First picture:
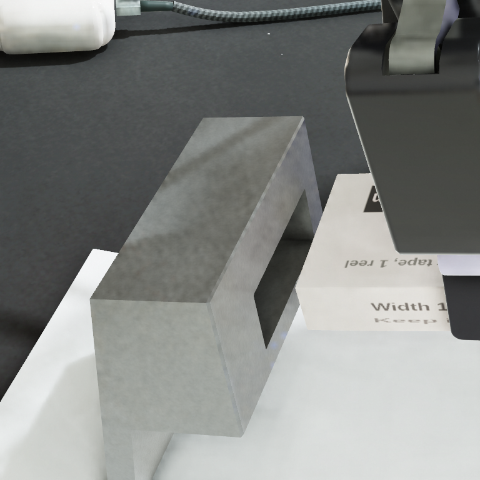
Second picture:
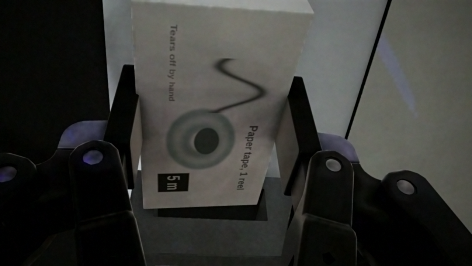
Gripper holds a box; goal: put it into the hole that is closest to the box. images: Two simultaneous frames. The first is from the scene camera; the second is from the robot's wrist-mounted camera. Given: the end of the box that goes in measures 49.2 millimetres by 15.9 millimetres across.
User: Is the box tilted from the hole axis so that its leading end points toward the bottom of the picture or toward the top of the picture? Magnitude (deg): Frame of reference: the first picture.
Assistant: 1° down
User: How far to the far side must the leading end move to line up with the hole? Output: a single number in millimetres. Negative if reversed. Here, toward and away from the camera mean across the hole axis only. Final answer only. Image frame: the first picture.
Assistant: -3.6
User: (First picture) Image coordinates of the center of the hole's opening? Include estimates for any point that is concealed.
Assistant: (286, 265)
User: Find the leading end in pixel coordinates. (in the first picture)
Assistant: (322, 249)
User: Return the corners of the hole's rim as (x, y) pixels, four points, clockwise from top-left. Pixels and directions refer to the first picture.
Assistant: (304, 188), (315, 239), (266, 349), (253, 295)
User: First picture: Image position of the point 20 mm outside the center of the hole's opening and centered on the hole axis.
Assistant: (354, 267)
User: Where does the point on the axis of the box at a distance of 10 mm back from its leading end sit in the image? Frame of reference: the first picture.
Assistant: (356, 249)
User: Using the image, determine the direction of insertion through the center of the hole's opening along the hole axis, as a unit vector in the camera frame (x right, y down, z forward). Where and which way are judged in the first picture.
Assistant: [-0.93, -0.02, 0.35]
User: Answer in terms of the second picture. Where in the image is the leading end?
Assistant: (200, 192)
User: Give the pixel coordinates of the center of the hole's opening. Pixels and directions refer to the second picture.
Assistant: (211, 201)
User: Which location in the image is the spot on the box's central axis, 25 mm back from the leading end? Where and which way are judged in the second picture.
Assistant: (205, 155)
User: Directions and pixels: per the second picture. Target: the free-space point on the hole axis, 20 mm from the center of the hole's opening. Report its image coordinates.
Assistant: (215, 174)
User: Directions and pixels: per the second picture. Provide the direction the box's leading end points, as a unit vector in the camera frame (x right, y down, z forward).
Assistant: [-0.14, 0.70, 0.70]
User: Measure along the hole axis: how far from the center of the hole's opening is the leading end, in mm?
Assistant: 9.4 mm
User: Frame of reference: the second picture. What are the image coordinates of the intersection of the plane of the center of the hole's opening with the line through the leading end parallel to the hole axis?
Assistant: (199, 204)
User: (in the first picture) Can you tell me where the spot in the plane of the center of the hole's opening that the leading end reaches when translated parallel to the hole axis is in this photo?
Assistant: (290, 248)
